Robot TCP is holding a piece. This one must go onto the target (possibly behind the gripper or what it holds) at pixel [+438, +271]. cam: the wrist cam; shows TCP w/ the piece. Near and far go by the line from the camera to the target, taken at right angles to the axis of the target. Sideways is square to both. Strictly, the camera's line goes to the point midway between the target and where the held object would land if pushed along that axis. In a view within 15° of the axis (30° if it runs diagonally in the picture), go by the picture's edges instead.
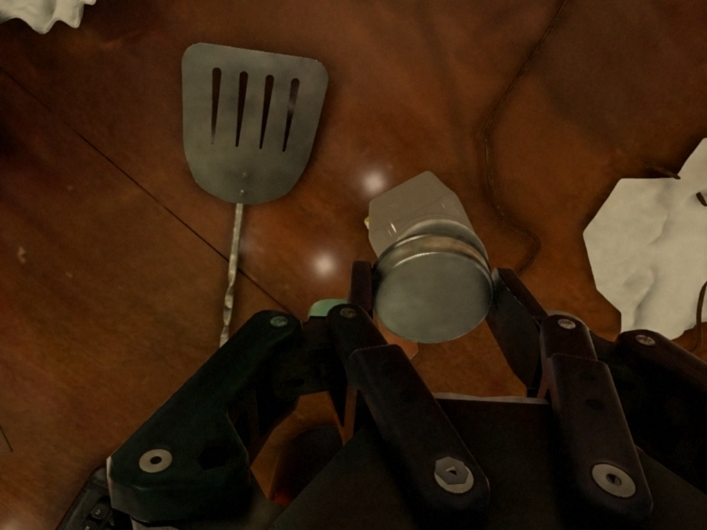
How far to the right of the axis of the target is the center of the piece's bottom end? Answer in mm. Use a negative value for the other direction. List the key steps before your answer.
Leading end at [429, 281], target at [438, 271]
Gap along the axis ≈ 8.2 mm
Pushed straight on, it lands at [426, 274]
Its miss has a component of 12.5 px to the left
Scale that way ≈ 2.61 px/mm
Offset = 12.5 / 2.61 = 4.8 mm
Answer: -4.8

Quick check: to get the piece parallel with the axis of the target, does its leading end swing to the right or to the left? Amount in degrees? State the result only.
Left, 8 deg

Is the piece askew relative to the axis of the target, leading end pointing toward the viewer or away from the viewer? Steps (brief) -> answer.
Leading end at [429, 281]
10 mm back along its center line: [432, 299]
If it were straight, that would be at [433, 291]
The difference has a component of 7.2 px away from the viewer
At about 2.63 px/mm, that's 7.2 / 2.63 = 2.7 mm
Its rear end leans asin(2.7 / 10) = 16° that way, so its leading end points toward the viewer
Answer: Toward
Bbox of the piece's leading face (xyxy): [369, 230, 490, 325]
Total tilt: 18 deg
